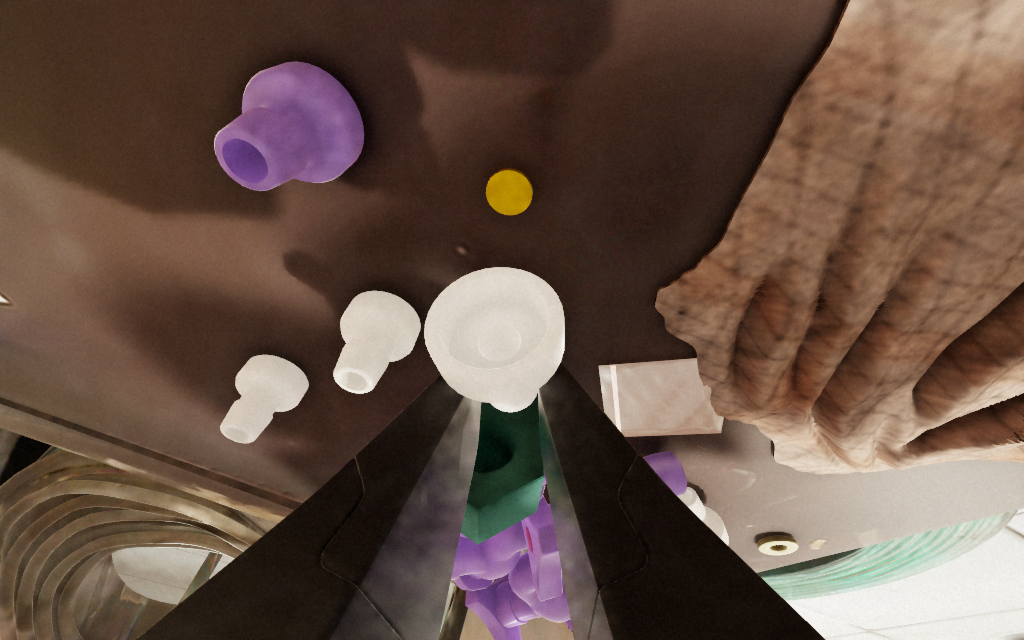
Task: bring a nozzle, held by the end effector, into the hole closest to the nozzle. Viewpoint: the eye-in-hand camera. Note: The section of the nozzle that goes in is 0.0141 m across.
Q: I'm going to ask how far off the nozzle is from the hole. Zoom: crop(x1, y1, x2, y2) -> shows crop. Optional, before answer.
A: crop(300, 230, 660, 590)
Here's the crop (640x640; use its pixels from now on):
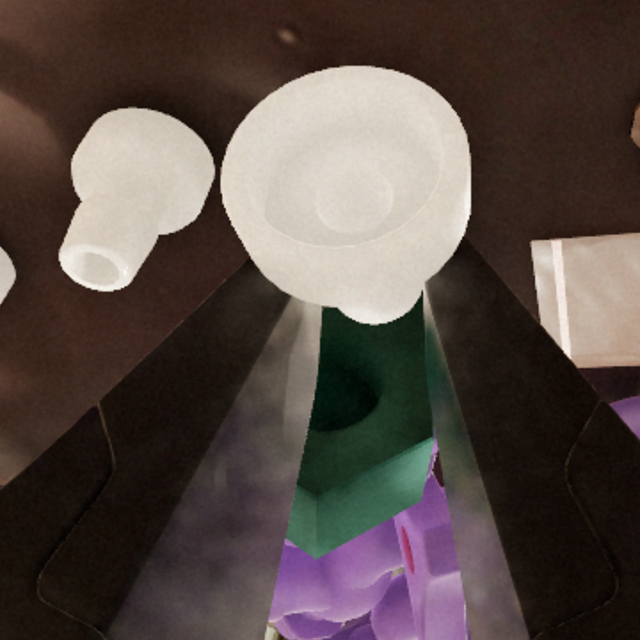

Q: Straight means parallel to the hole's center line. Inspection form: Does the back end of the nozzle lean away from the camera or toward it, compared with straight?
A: The back end leans 14° toward the camera.

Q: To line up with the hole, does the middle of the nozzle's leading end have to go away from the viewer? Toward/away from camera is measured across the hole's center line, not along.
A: yes

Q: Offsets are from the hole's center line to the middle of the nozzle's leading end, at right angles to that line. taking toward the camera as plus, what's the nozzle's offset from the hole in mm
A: +6 mm

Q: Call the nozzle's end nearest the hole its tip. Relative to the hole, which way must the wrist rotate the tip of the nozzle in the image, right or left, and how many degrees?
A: Left, 10 degrees

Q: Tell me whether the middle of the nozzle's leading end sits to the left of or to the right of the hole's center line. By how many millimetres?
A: 7 mm right

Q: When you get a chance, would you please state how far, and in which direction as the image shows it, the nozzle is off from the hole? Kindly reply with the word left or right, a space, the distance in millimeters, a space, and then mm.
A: right 7 mm

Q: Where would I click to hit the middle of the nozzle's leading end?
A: [377, 281]

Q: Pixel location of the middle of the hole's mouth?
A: [325, 375]

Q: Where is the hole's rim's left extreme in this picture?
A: [265, 372]

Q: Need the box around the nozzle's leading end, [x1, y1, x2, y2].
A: [329, 238, 424, 327]

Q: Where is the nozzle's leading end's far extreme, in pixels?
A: [376, 239]

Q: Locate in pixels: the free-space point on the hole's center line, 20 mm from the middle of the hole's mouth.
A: [327, 298]

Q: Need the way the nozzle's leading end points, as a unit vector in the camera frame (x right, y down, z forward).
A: [0.12, 0.57, 0.81]

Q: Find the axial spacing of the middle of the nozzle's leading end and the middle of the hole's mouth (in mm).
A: 31

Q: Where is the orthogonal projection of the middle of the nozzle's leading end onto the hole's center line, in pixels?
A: [328, 246]

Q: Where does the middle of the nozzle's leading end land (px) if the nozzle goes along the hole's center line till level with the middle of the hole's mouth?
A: [365, 408]
